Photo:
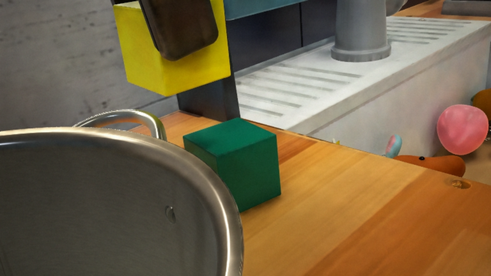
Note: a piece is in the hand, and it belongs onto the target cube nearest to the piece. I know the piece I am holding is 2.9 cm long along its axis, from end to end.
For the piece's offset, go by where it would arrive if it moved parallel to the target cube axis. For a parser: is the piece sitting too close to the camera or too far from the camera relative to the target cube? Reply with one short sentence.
It is too close to the camera.
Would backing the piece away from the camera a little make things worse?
No
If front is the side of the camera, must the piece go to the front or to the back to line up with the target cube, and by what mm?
To the back, 7.1 mm.
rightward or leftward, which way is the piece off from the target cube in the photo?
leftward
